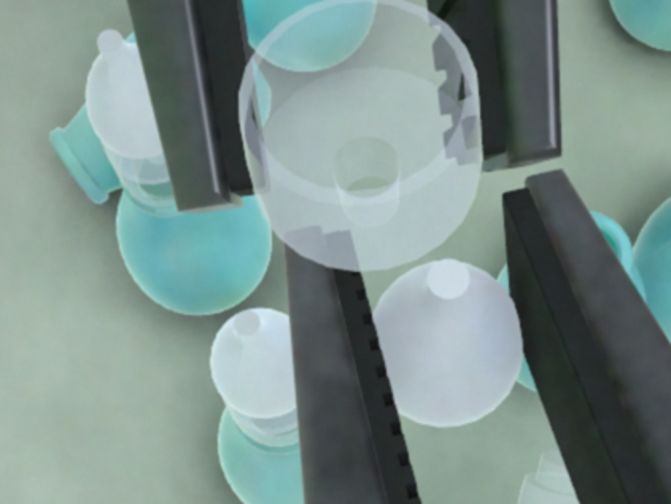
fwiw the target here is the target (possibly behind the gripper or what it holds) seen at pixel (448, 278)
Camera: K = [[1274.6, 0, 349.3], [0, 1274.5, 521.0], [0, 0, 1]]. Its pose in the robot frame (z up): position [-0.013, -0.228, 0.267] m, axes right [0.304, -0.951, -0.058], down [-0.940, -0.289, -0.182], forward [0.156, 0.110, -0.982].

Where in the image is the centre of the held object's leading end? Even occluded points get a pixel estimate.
[370, 202]
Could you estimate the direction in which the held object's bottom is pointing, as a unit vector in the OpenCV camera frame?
[0.07, 0.26, 0.96]
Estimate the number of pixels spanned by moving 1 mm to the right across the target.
9.3
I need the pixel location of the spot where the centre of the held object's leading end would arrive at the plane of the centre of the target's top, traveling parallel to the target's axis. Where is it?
[378, 285]
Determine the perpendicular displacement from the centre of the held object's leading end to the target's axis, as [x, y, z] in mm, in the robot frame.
[2.8, -7.0, 0.0]
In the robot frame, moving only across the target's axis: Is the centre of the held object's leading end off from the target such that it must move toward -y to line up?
yes
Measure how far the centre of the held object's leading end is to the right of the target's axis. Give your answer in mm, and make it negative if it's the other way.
-7.5
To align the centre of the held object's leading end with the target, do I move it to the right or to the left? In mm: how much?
right, 7.5 mm
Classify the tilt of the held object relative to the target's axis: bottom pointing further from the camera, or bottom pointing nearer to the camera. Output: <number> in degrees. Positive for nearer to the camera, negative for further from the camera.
4.6
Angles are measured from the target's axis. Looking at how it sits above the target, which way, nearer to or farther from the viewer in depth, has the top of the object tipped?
Away from the viewer
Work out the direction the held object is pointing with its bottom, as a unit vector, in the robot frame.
[-0.07, -0.04, -1.00]
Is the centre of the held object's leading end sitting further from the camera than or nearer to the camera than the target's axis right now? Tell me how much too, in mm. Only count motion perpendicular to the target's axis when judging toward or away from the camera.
nearer, 0.4 mm
